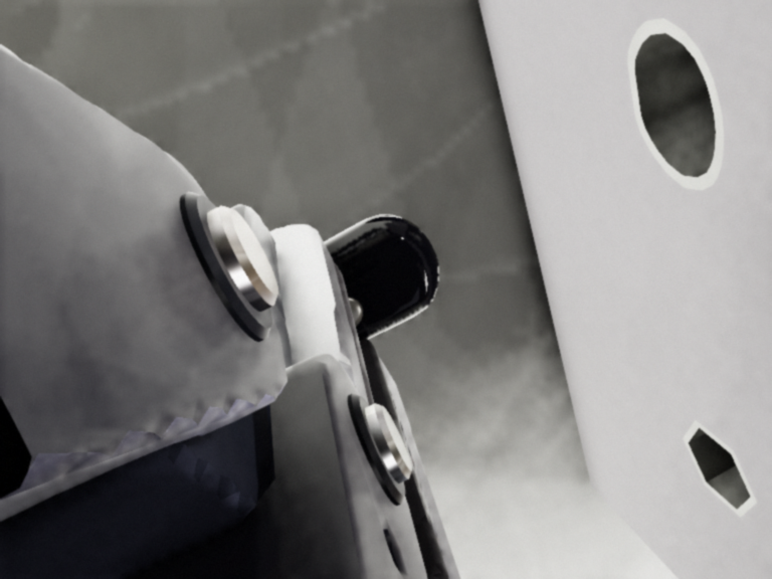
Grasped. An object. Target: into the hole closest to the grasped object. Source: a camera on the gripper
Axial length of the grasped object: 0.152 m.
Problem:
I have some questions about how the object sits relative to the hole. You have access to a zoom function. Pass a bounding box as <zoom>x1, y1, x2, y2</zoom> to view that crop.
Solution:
<zoom>292, 0, 772, 480</zoom>
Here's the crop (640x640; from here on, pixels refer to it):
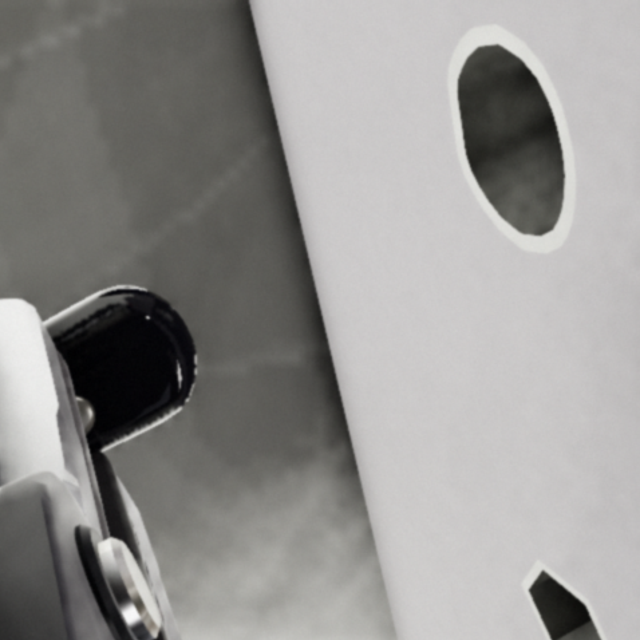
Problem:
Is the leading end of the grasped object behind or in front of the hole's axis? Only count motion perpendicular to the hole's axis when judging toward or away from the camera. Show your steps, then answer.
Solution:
Leading end at [187, 328], hole at [509, 143]
Gap along the axis ≈ 31.8 mm
Pushed straight in, it lands at [508, 174]
Its miss has a component of 14.5 px away from the viewer
Scale that way ≈ 6.37 px/mm
Offset = 14.5 / 6.37 = 2.3 mm
Answer: behind
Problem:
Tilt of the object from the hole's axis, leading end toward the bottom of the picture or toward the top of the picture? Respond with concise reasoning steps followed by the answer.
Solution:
Leading end at [187, 328]
10 mm back along its center line: [79, 385]
If it were straight, that would be at [78, 381]
The difference has a component of 4.5 px toward the bottom of the picture
At about 12.34 px/mm, that's 4.5 / 12.34 = 0.4 mm
Its back end leans asin(0.4 / 10) = 2° that way, so its leading end points toward the top of the picture
Answer: up
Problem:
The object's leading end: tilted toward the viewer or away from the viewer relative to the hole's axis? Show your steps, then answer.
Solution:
If it were straight, the object would be seen about 76° from end-on
It's seen about 86° from end-on
Its back end leans 86 - 76 = 10° away from the viewer, so its leading end points toward the viewer
Answer: toward
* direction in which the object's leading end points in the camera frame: [0.89, -0.46, 0.00]
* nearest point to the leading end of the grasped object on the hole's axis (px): [181, 299]
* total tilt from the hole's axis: 11°
